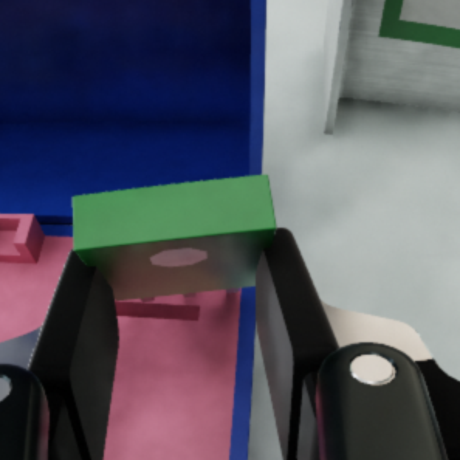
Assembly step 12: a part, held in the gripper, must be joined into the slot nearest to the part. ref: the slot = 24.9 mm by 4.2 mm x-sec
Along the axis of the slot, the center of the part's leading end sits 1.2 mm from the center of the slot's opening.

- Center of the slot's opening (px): x=148, y=310
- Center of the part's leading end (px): x=190, y=294
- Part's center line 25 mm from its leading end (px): x=184, y=266
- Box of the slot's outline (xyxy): [99, 300, 200, 320]
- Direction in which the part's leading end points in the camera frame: [0.04, 0.28, 0.96]
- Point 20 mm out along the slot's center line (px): x=135, y=268
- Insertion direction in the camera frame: [0.07, 0.51, 0.86]
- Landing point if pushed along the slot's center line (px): x=190, y=297
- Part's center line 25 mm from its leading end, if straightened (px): x=180, y=237
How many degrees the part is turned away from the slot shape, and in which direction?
10° counterclockwise
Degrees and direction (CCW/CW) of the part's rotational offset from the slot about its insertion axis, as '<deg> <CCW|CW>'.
10 CCW
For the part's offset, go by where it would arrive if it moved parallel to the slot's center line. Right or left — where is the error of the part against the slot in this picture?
Right
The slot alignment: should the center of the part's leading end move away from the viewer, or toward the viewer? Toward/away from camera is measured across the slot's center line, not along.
Toward
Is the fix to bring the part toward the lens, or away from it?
Toward the lens, 0.8 mm.
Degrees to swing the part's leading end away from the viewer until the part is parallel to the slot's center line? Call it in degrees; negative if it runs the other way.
-15
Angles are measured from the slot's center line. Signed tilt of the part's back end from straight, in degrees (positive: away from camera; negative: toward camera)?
-15°
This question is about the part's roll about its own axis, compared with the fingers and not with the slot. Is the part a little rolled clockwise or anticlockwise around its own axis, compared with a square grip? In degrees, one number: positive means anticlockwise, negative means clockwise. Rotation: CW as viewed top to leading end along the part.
2
